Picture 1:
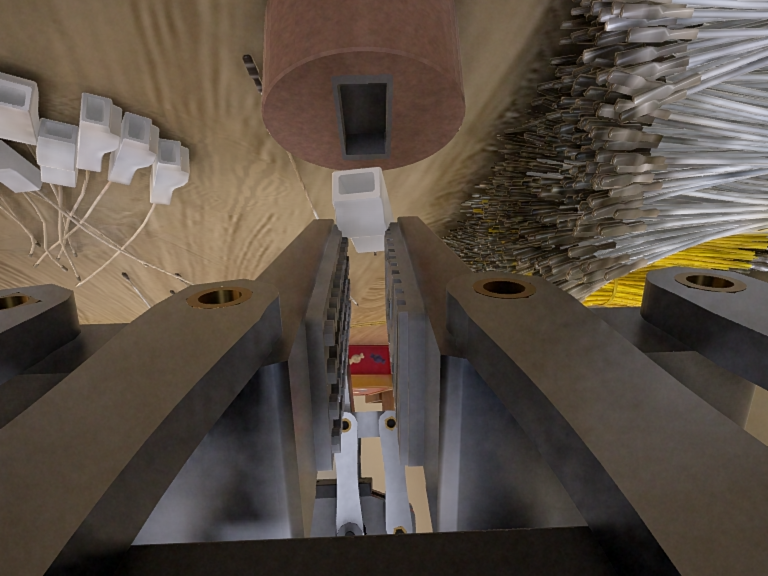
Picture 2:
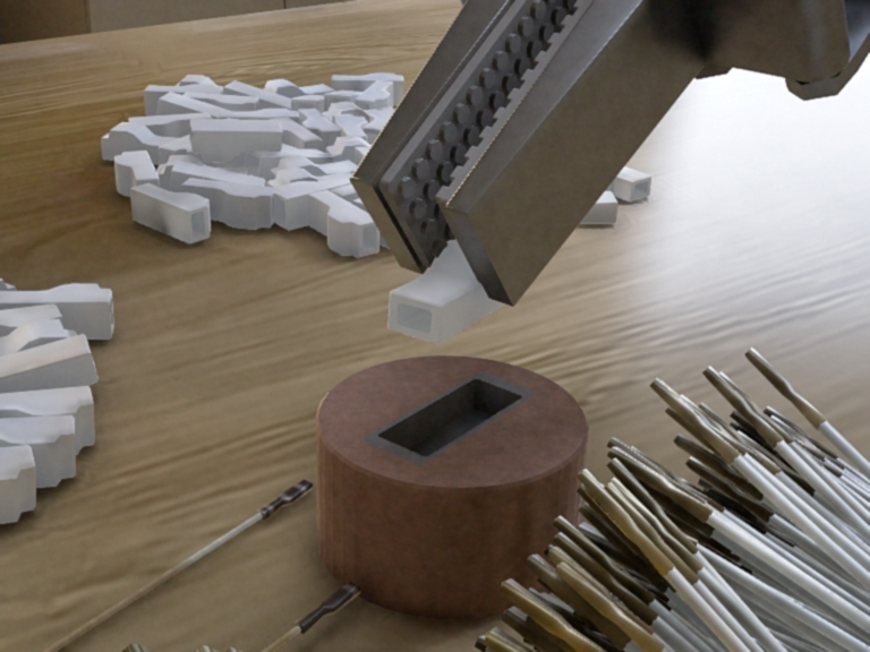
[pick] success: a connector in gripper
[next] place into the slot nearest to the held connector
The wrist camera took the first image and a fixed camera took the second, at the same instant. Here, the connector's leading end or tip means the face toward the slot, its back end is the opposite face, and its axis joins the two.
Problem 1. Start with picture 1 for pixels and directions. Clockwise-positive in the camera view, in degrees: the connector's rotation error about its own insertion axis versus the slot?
-8°
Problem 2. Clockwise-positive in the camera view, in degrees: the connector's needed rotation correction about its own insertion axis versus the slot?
8°
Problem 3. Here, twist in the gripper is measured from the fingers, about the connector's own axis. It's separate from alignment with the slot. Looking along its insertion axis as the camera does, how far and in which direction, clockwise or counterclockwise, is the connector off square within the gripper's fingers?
It's 8° counterclockwise off square in the fingers.
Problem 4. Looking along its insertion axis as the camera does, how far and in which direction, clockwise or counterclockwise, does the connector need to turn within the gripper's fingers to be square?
It needs to turn 8° clockwise in the fingers.
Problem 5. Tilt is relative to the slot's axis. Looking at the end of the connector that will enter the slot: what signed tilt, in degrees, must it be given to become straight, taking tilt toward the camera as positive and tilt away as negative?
3°
